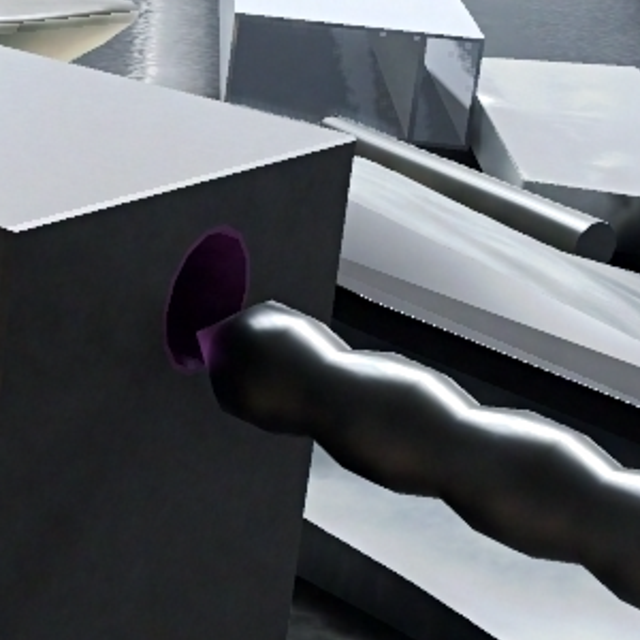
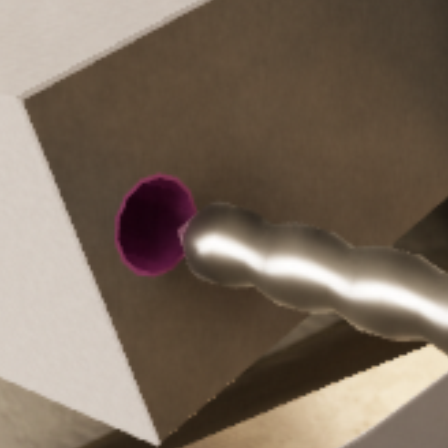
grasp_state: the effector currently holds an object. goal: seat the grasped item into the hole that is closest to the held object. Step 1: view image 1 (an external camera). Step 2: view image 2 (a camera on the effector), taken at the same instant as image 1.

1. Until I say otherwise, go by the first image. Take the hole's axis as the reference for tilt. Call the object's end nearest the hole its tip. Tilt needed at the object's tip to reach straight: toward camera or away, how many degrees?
Toward, 3°

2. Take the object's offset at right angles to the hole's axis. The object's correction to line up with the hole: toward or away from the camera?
Away

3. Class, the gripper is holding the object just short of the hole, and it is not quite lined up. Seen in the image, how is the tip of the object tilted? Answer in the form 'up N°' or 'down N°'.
up 5°

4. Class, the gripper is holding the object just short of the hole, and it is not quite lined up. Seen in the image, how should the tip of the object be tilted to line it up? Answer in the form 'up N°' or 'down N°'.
down 5°

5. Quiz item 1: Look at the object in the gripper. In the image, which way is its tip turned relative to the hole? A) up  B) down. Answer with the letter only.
A

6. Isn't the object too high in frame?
No

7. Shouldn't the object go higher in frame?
Yes

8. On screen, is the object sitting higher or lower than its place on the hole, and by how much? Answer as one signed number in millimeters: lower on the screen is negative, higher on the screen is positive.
-3 mm
